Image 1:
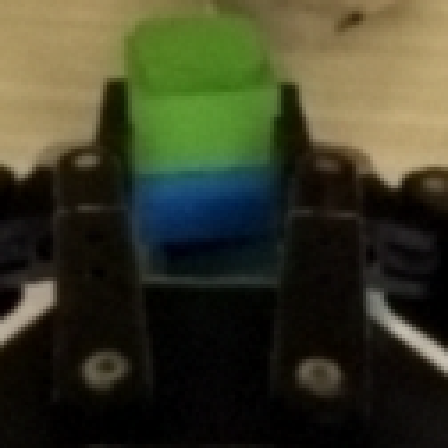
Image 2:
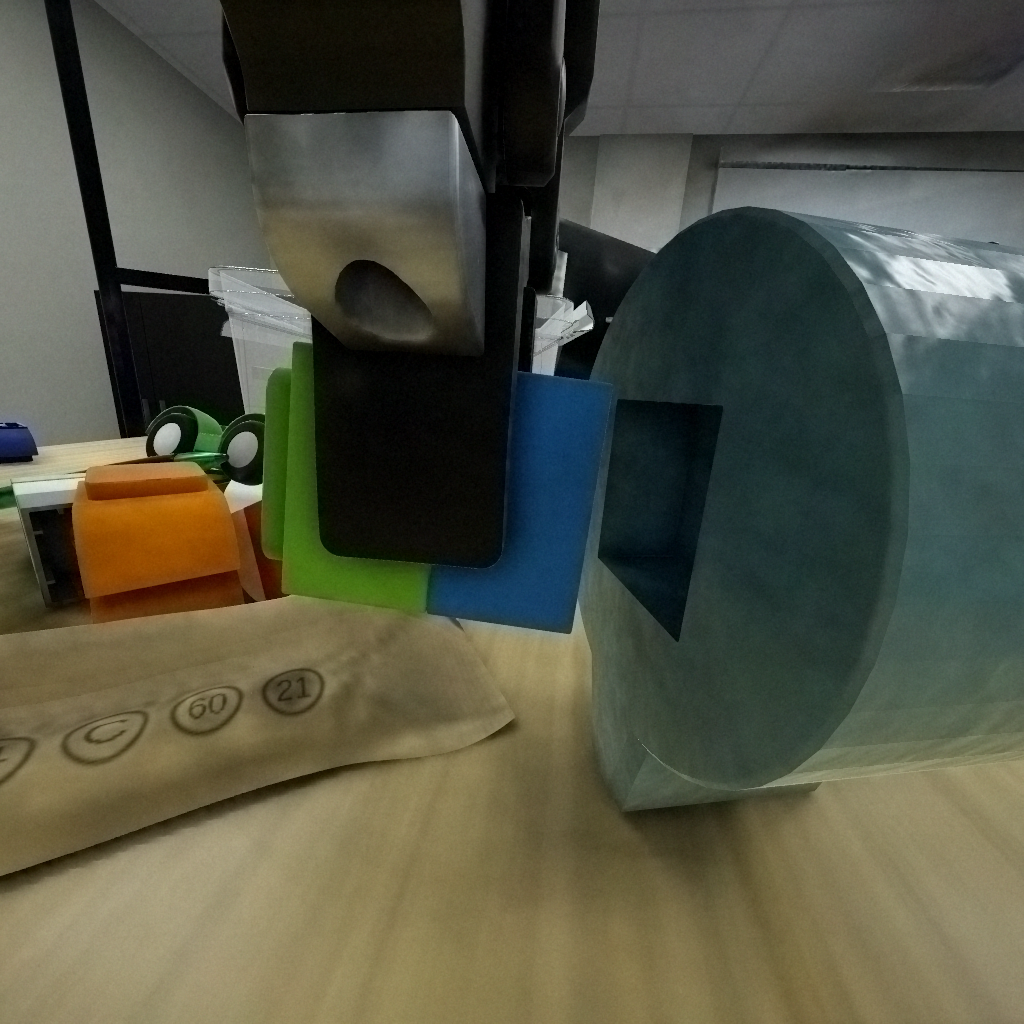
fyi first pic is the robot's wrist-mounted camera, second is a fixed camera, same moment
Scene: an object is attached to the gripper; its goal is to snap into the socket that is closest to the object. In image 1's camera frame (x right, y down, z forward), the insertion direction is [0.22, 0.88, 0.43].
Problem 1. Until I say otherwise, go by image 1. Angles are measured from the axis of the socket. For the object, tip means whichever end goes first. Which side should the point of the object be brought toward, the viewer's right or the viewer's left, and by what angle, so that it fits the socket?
The viewer's right, 11°
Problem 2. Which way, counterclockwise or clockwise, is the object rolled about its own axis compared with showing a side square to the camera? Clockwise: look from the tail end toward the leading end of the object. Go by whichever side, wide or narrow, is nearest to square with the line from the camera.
counterclockwise
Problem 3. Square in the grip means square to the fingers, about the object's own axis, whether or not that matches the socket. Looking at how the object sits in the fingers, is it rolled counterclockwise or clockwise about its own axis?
counterclockwise
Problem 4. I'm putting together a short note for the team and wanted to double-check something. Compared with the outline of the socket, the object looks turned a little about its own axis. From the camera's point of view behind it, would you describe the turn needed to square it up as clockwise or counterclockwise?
Clockwise
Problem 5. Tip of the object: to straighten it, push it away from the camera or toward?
Toward
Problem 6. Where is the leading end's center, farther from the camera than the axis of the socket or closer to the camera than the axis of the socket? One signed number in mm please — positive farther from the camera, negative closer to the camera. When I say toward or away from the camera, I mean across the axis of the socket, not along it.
0
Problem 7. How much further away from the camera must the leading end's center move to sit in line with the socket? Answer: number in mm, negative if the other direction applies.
0
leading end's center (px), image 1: (199,198)
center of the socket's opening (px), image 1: (211,234)
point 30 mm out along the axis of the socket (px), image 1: (184,132)
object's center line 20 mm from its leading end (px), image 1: (198,129)
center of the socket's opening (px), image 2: (643,502)
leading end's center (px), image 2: (577,498)
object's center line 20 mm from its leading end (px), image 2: (453,481)
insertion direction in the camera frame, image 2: [0.99, 0.02, 0.17]
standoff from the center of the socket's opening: 12 mm
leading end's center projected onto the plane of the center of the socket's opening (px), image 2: (644,500)
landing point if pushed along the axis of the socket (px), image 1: (209,235)
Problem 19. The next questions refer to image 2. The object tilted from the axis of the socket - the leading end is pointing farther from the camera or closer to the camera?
closer
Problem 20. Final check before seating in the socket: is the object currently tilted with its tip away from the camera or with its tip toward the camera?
It is tilted with its tip 11° toward the camera.
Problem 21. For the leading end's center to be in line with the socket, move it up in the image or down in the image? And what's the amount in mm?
0 mm
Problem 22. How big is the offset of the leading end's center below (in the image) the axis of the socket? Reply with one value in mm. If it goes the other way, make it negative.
0
